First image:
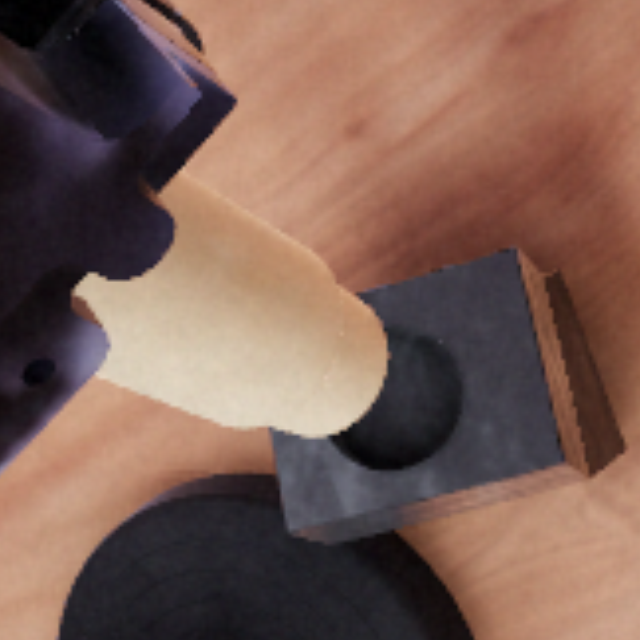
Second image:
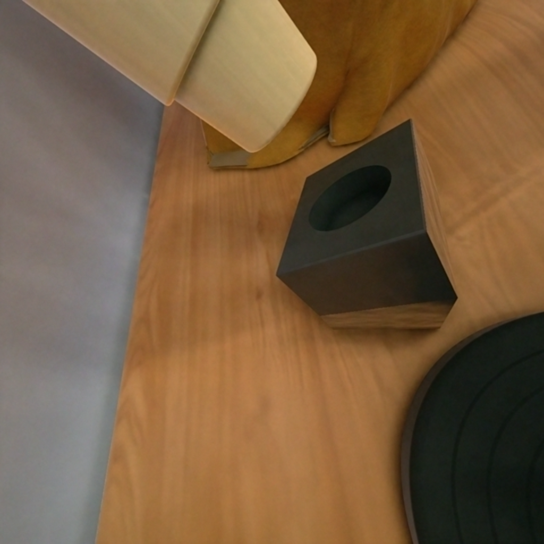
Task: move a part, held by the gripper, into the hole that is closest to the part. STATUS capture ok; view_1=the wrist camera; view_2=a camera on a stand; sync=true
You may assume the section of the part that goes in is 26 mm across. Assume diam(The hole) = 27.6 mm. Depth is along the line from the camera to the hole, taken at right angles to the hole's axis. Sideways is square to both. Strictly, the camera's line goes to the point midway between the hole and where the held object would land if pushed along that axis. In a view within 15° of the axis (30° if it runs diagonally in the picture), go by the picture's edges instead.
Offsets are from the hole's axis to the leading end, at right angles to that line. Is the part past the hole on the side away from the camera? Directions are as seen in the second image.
No
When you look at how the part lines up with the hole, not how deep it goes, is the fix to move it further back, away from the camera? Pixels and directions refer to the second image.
Yes
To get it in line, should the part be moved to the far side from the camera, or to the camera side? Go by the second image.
To the far side from the camera, 2 mm.
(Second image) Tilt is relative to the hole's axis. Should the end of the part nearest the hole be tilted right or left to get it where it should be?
left
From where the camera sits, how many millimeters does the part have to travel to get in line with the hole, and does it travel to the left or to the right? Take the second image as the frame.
2 mm, to the right
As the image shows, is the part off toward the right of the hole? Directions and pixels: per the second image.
No
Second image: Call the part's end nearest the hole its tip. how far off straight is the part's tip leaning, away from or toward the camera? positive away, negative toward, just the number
+7°
